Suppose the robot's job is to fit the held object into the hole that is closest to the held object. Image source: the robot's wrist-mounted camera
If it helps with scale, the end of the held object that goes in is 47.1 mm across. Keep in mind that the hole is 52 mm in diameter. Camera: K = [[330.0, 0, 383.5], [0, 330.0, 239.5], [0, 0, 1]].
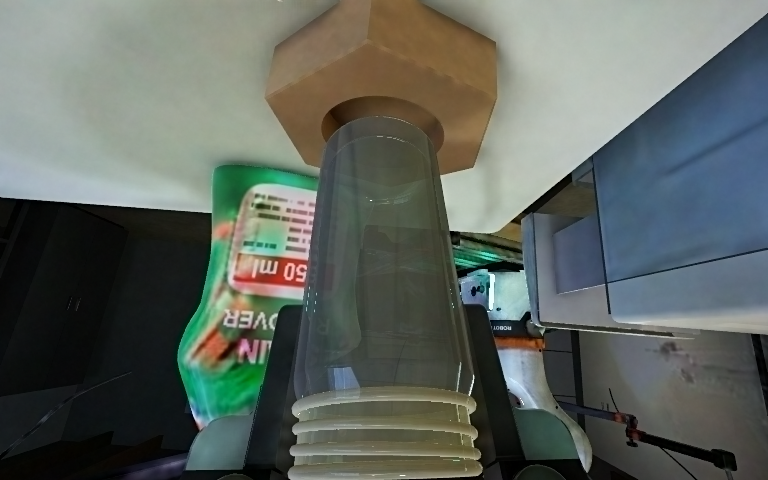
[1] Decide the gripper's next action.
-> Tilt the held object's tail end 4.2° to the left and 19.2° further from the camera, pivoting on its leading end. Then guide it straight in.
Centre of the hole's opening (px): [382, 138]
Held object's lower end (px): [379, 162]
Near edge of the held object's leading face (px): [381, 112]
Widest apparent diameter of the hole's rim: 124 px
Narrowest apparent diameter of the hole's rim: 71 px
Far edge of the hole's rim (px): [379, 167]
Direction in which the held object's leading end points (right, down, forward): [-0.02, -0.82, 0.58]
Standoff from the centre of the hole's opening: 11.7 mm
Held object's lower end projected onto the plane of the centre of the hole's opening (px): [381, 137]
